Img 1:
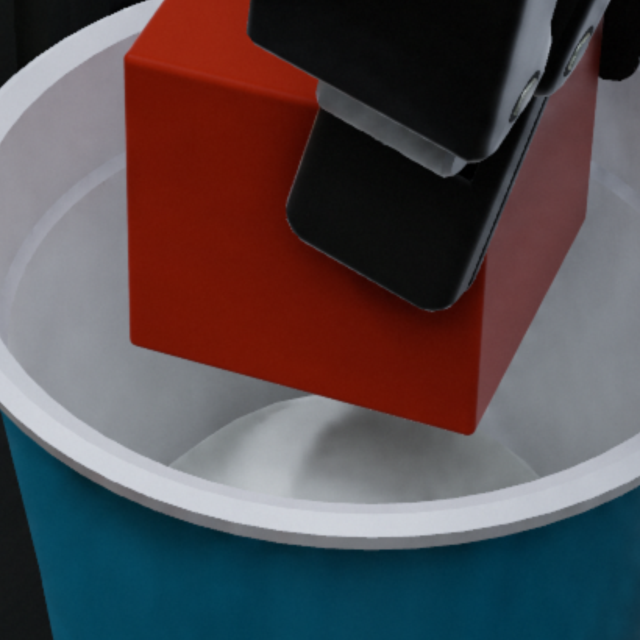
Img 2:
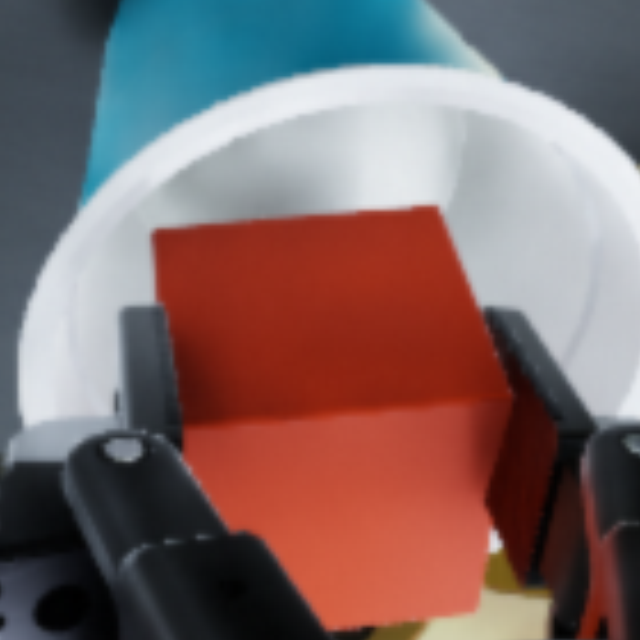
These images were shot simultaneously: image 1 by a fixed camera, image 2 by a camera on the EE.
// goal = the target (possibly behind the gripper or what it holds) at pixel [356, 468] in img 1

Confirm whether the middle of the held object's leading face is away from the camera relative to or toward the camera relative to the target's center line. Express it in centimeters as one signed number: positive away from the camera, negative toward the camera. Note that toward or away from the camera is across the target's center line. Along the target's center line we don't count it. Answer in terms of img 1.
+0.8

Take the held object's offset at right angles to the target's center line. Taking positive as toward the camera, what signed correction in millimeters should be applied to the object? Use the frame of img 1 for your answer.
+8 mm

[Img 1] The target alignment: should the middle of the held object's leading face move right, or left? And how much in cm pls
0.0 cm

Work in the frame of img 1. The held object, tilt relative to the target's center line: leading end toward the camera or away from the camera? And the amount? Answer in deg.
Toward, 1°

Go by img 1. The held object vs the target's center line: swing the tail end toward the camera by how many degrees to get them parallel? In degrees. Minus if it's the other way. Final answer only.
+1

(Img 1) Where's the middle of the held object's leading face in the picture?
(361, 282)

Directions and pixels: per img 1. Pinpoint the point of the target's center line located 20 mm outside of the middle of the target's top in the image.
(361, 352)

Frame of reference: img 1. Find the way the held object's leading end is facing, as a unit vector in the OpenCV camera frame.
[0.02, 0.74, 0.67]

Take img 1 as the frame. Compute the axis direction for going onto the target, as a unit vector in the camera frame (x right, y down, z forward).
[0.03, 0.73, 0.69]

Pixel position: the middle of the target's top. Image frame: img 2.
(319, 224)

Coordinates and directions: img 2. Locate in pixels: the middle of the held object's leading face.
(297, 328)

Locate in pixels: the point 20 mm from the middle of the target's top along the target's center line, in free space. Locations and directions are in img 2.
(341, 293)

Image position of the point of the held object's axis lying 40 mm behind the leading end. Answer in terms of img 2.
(334, 512)

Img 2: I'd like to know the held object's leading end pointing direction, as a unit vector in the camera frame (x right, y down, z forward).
[0.01, -0.61, 0.79]

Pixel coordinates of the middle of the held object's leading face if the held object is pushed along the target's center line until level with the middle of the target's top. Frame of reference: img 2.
(276, 243)

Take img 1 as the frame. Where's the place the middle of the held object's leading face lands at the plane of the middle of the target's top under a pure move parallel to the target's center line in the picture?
(356, 422)
